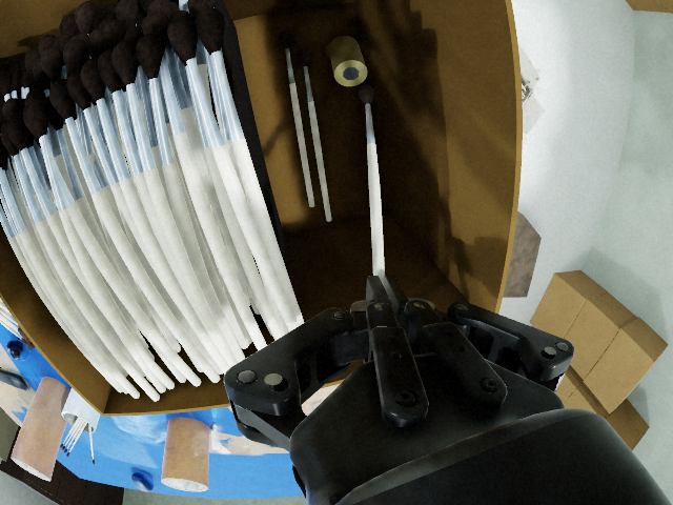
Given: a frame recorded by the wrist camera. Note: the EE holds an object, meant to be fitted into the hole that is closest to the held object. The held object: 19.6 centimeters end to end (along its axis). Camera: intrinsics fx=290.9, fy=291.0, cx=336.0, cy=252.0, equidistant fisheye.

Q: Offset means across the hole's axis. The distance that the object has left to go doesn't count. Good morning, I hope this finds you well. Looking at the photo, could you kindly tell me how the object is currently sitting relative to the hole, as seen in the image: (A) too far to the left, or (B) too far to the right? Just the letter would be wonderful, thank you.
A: B

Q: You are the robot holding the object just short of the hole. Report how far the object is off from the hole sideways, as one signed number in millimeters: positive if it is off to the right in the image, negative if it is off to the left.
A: +8.9 mm

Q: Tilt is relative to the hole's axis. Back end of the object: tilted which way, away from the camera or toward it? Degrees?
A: Away from the camera, 8°

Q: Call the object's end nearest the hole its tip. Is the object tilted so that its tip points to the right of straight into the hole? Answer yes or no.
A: yes

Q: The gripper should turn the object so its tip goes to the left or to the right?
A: So the tip goes to the left.

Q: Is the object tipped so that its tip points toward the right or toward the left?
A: Its tip points toward the right.
